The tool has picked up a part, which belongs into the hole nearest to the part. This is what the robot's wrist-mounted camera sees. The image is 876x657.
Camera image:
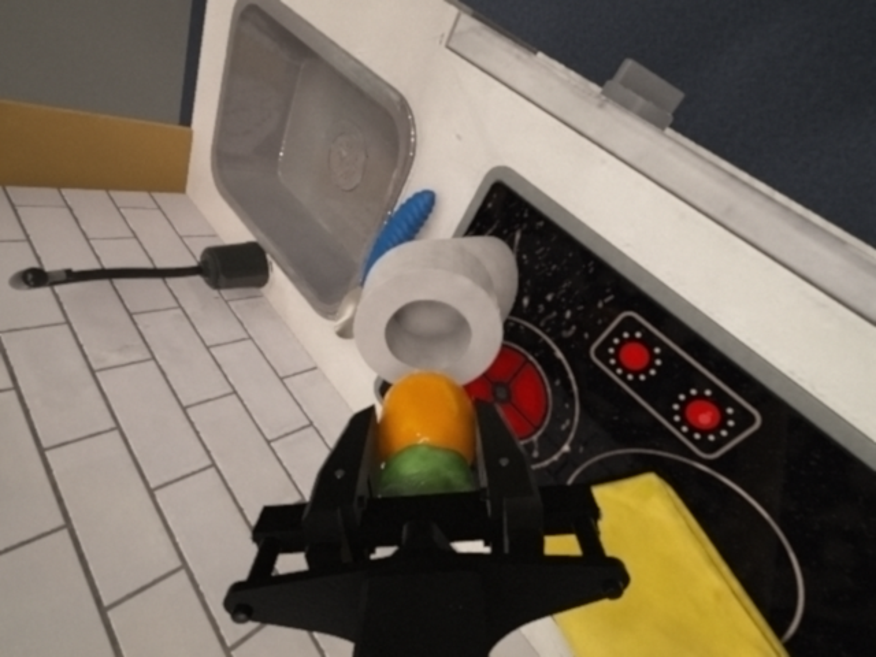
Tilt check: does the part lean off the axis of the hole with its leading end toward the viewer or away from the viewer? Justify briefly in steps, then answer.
If it were straight, the part would be seen about 42° from end-on
It's seen about 50° from end-on
Its back end leans 50 - 42 = 8° away from the viewer, so its leading end points toward the viewer
So: Toward
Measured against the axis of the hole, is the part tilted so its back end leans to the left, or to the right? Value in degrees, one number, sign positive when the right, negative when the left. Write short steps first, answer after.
Leading end at (427, 392)
30 mm back along its center line: (427, 455)
If it were straight, that would be at (426, 448)
The difference has a component of 1.4 px to the right
At about 2.68 px/mm, that's 1.4 / 2.68 = 0.5 mm
Its back end leans asin(0.5 / 30) = 1° that way, so its leading end points to the left
So: 1
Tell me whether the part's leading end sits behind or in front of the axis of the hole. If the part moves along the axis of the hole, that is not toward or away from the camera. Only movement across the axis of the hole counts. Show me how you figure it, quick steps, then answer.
Leading end at (427, 392), hole at (428, 336)
Gap along the axis ≈ 27.5 mm
Pushed straight in, it lands at (429, 353)
Its miss has a component of 17.2 px away from the viewer
Scale that way ≈ 1.71 px/mm
Offset = 17.2 / 1.71 = 10.1 mm
So: Behind
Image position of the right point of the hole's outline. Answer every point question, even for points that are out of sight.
(471, 338)
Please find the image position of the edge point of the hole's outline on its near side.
(429, 298)
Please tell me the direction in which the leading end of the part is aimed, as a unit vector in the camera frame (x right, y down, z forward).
[-0.01, -0.67, 0.74]
